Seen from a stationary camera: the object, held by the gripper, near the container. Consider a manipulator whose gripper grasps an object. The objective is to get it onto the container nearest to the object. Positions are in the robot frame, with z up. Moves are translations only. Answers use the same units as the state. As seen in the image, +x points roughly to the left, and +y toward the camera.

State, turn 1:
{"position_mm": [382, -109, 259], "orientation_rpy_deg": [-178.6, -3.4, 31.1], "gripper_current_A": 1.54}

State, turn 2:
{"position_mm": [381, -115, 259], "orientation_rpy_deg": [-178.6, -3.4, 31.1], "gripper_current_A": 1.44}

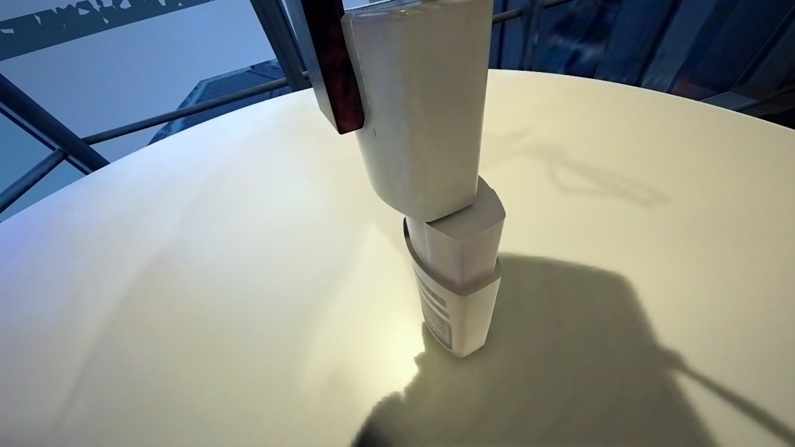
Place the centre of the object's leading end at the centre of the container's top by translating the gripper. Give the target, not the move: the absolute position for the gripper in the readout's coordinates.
[372, -109, 257]
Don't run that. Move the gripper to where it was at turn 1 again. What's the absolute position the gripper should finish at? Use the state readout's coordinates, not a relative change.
[382, -109, 259]
